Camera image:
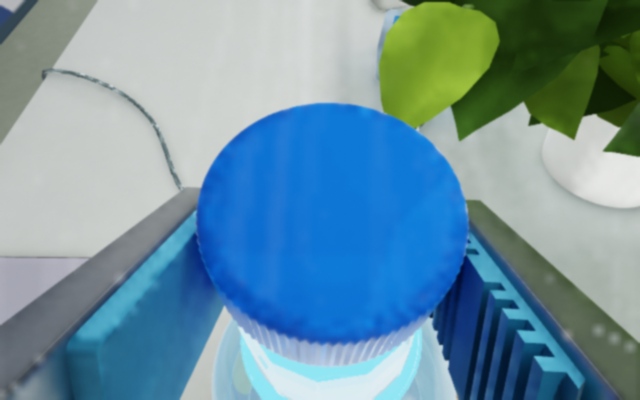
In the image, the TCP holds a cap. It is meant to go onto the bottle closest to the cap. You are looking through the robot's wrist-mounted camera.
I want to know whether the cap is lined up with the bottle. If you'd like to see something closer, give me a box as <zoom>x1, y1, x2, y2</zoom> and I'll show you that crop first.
<zoom>100, 10, 490, 400</zoom>
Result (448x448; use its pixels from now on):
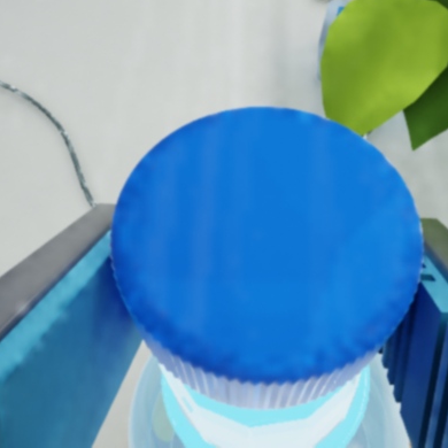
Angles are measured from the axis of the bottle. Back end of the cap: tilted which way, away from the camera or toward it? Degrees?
Toward the camera, 7°
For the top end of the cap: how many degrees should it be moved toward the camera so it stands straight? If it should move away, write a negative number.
-7°
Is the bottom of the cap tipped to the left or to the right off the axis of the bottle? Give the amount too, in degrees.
3° left
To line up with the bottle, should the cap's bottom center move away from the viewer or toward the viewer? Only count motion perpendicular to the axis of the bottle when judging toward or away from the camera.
Toward
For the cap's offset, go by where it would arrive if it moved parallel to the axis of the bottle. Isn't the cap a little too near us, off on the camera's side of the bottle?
No
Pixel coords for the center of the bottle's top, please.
(261, 323)
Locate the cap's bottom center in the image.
(261, 280)
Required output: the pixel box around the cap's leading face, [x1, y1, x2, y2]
[138, 180, 385, 410]
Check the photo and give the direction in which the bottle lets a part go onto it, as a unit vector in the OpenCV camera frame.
[0.04, 0.61, 0.79]
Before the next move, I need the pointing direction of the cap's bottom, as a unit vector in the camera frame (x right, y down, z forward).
[-0.02, 0.51, 0.86]
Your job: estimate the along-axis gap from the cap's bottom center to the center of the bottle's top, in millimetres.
5.5
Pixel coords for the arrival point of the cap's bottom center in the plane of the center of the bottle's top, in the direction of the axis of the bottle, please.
(262, 296)
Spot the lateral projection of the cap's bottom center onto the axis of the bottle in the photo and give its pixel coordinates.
(261, 307)
